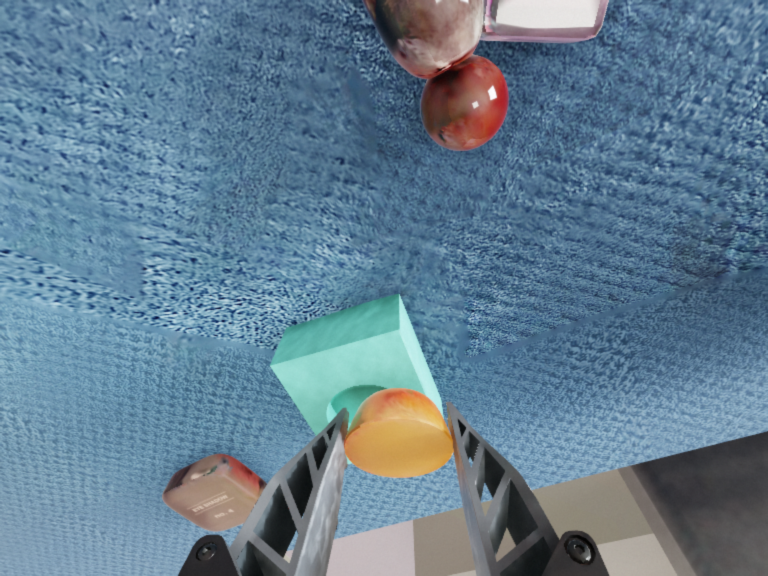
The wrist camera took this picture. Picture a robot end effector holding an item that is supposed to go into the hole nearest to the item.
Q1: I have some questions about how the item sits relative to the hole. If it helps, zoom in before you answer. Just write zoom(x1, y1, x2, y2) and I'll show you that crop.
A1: zoom(270, 250, 560, 540)
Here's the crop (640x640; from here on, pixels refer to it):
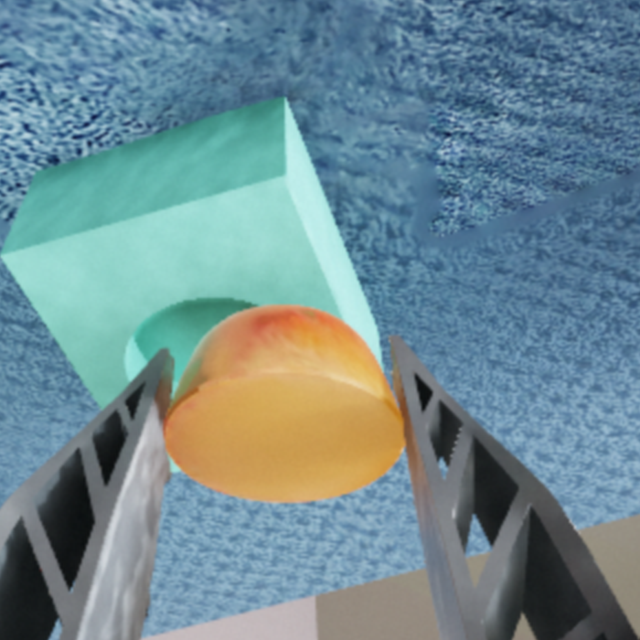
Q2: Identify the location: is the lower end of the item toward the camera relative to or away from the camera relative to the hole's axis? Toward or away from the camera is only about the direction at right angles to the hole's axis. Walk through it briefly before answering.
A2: Leading end at (282, 356), hole at (218, 367)
Gap along the axis ≈ 13.5 mm
Pushed straight in, it lands at (282, 301)
Its miss has a component of 67.7 px toward the camera
Scale that way ≈ 3.62 px/mm
Offset = 67.7 / 3.62 = 18.7 mm
Answer: toward
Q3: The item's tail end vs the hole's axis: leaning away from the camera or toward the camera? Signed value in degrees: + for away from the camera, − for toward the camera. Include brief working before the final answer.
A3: If it were straight, the item would be seen about 48° from end-on
It's seen about 55° from end-on
Its tail end leans 55 - 48 = 7° away from the camera, so its leading end points toward the camera
Answer: +7
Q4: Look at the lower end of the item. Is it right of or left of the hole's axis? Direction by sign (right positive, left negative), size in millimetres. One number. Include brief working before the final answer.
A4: Leading end at (282, 356), hole at (218, 367)
Gap along the axis ≈ 13.5 mm
Pushed straight in, it lands at (282, 301)
Its miss has a component of 61.5 px right
Scale that way ≈ 5.01 px/mm
Offset = 61.5 / 5.01 = 12.3 mm
Answer: +12.3
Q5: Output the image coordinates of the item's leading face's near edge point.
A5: (287, 300)
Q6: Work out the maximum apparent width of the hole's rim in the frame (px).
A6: 187 px
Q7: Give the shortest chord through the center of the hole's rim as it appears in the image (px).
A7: 131 px
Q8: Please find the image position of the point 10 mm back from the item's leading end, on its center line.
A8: (283, 406)
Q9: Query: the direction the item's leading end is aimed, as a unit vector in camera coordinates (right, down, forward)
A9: [0.02, -0.60, 0.80]
